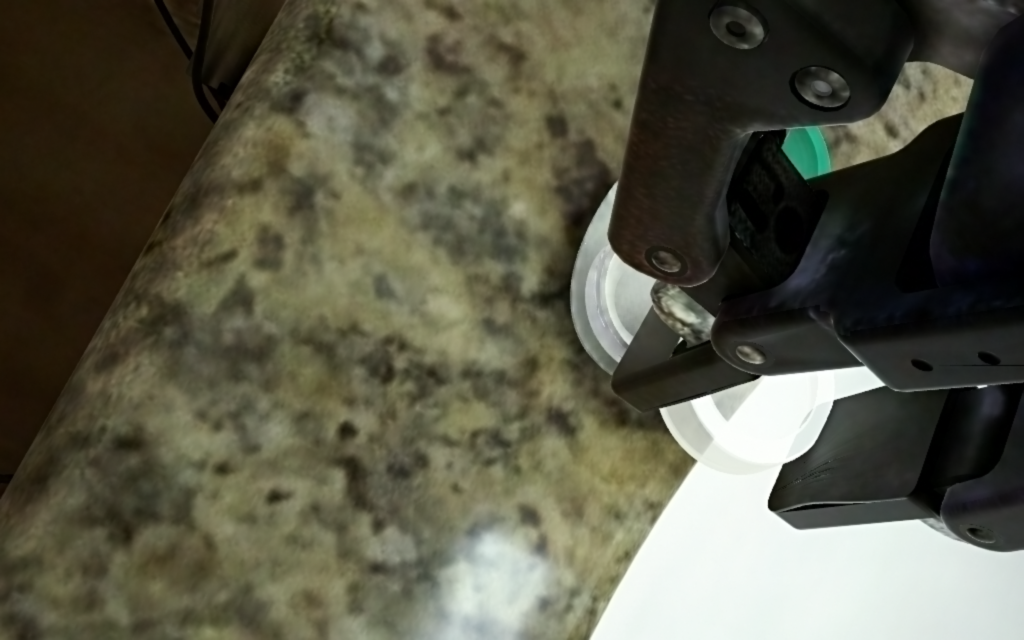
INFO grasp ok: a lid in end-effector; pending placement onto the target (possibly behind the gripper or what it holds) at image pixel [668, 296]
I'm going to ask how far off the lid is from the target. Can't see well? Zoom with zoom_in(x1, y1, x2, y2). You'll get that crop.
zoom_in(464, 80, 1024, 640)
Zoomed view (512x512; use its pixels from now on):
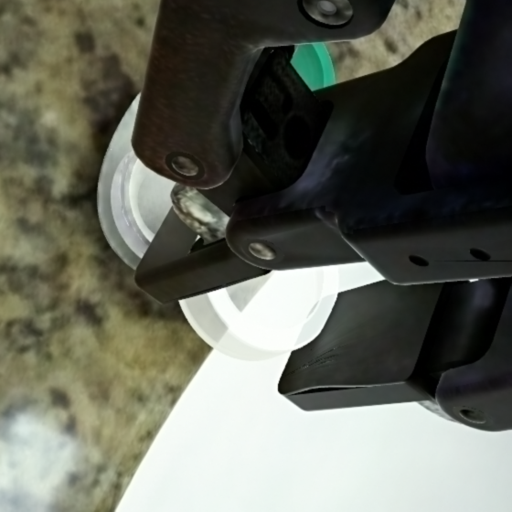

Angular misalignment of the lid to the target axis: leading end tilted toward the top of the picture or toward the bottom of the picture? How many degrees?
0°

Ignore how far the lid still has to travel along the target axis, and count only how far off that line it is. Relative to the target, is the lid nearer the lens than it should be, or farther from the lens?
Farther
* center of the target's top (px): (186, 197)
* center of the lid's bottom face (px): (246, 276)
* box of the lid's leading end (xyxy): [172, 194, 316, 361]
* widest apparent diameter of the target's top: 138 px
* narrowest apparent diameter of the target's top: 117 px
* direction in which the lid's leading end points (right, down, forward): [-0.40, 0.20, 0.90]
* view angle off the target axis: 32°
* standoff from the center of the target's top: 7.5 mm
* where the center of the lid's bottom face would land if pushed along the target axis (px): (225, 282)
